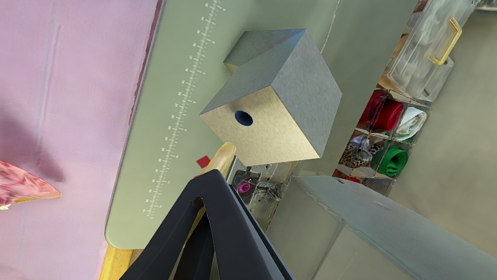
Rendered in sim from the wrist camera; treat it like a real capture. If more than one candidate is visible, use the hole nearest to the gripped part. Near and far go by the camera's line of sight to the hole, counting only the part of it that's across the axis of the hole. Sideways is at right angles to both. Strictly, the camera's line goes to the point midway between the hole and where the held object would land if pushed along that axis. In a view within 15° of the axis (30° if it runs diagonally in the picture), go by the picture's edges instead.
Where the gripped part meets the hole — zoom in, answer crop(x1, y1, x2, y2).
crop(190, 90, 290, 190)
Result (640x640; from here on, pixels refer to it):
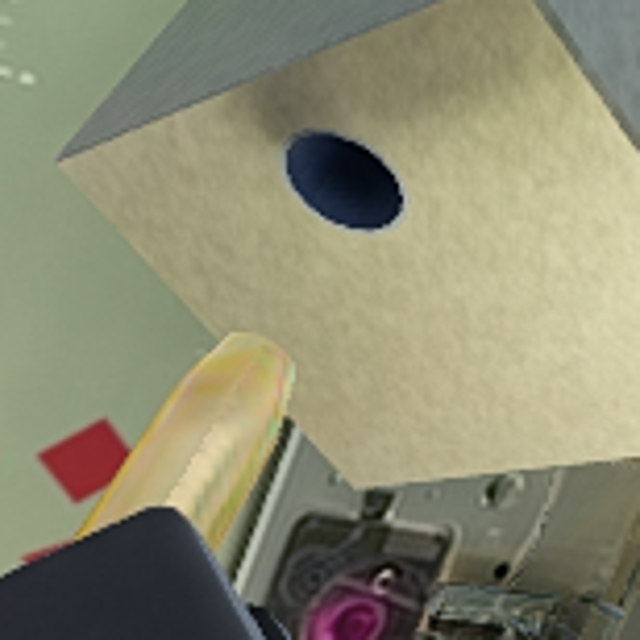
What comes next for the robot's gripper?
Tilt the gripped part's tail end 3° closer to the camera, pivoting on its leading end. Move the gripped part 2.0 mm left and 4.3 mm closer to the camera. Then guide it straight in.
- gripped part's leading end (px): (265, 349)
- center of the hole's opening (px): (343, 183)
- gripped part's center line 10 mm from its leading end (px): (204, 450)
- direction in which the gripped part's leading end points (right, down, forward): [0.42, -0.74, 0.53]
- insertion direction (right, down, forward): [0.42, -0.70, 0.57]
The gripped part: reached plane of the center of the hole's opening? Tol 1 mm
no
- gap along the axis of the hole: 14.6 mm
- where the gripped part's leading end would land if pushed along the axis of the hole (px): (346, 224)
